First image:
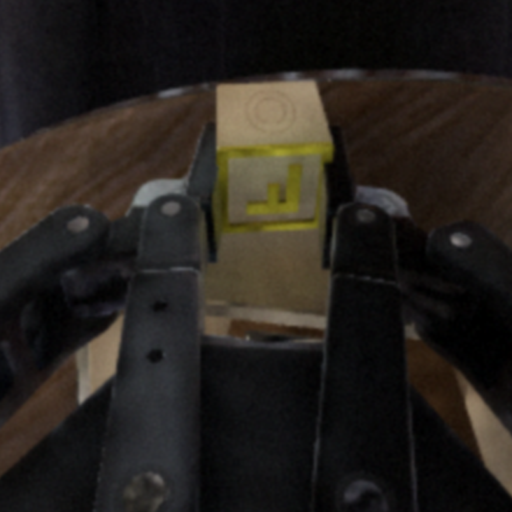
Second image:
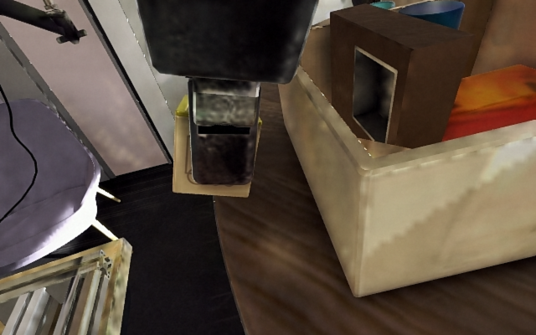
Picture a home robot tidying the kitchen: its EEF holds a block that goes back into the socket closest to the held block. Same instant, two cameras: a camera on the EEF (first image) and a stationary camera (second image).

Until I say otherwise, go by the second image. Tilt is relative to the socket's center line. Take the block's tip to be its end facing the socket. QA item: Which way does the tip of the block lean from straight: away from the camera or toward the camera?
The tip leans 11.6° away from the camera.
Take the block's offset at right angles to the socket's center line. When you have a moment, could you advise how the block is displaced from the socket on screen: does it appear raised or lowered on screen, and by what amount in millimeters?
Lowered, 8.4 mm
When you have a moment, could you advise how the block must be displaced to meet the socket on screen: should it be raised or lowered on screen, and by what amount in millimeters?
Raised, 8.4 mm
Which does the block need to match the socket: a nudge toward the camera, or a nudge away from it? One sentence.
It needs a nudge away from the camera.
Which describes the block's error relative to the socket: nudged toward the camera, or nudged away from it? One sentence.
It's nudged toward the camera.
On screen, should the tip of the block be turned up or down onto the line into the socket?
up
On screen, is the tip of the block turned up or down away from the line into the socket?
down
